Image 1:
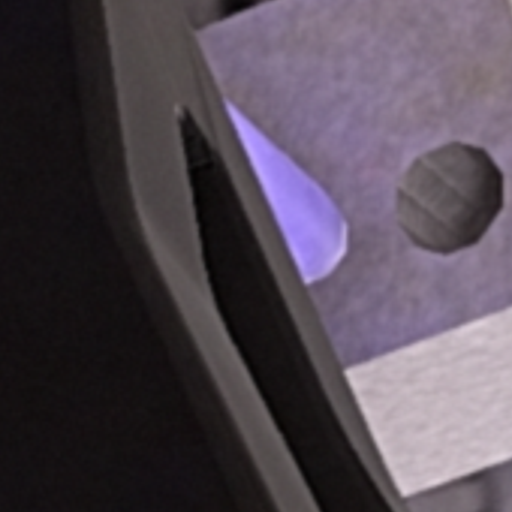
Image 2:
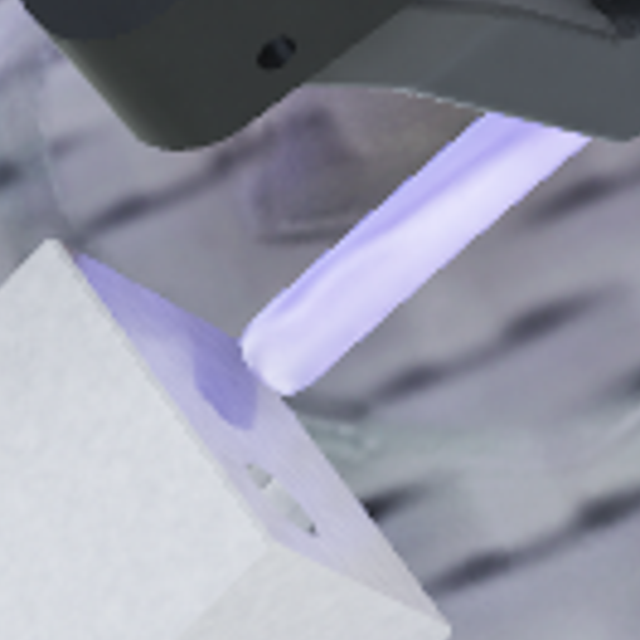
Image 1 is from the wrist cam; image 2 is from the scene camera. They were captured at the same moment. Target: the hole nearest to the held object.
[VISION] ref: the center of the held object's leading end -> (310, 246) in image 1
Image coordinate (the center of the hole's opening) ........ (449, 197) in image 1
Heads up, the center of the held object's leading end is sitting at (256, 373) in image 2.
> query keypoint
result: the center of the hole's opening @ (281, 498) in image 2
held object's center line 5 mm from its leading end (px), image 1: (284, 220)
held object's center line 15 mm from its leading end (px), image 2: (399, 253)
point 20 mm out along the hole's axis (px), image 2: (458, 324)
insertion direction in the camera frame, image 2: [-0.68, 0.67, 0.28]
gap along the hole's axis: 4.8 mm
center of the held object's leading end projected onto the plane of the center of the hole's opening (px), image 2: (214, 415)
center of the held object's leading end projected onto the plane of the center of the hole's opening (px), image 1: (334, 263)

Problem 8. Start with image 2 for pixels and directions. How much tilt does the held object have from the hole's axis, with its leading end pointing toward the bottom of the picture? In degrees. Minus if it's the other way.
-5

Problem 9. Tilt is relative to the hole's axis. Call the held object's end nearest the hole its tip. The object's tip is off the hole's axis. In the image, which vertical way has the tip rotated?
Up

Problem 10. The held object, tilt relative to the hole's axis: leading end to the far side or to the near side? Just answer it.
near side

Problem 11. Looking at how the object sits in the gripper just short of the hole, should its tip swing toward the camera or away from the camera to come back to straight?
Its tip should swing 4° away from the camera.

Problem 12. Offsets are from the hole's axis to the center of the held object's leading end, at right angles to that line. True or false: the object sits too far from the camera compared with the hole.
True

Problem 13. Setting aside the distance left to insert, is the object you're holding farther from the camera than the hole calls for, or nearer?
Farther
